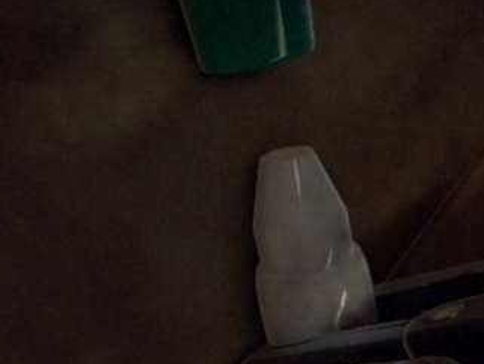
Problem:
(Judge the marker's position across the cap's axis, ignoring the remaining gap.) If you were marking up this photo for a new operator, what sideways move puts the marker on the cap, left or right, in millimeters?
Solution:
Left, 1 mm

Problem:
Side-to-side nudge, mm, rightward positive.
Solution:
-1 mm

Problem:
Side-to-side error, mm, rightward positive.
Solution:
1 mm

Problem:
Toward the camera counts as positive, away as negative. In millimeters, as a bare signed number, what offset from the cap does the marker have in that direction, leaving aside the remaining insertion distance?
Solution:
-3

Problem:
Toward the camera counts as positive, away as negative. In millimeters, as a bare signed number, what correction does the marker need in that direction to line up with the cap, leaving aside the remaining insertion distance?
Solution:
3

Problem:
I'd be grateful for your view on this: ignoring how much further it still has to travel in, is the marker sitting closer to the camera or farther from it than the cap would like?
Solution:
farther
